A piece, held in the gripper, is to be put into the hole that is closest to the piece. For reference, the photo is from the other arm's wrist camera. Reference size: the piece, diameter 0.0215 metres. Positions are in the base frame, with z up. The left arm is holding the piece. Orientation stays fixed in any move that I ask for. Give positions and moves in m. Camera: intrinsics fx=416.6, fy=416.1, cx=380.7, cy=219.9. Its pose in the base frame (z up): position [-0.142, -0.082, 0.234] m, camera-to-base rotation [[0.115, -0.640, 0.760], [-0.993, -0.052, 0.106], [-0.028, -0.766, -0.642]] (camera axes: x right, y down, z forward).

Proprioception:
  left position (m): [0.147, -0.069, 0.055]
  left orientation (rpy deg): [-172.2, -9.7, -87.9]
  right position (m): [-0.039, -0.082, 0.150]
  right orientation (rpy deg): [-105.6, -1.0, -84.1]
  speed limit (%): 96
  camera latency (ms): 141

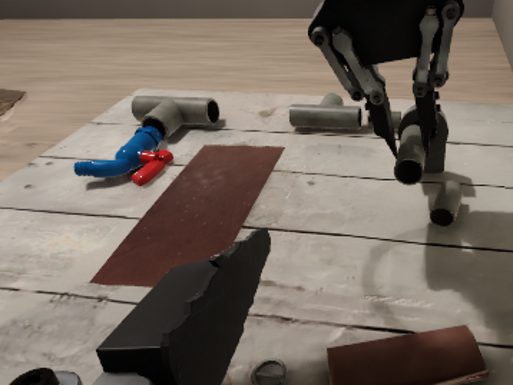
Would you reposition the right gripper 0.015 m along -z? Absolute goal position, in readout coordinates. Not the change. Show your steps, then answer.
Now at [-0.039, -0.082, 0.150]
Move by [0.000, 0.000, -0.015]
x: -0.039 + 0.000 = -0.039
y: -0.082 + 0.000 = -0.082
z: 0.150 - 0.015 = 0.135
=> [-0.039, -0.082, 0.135]
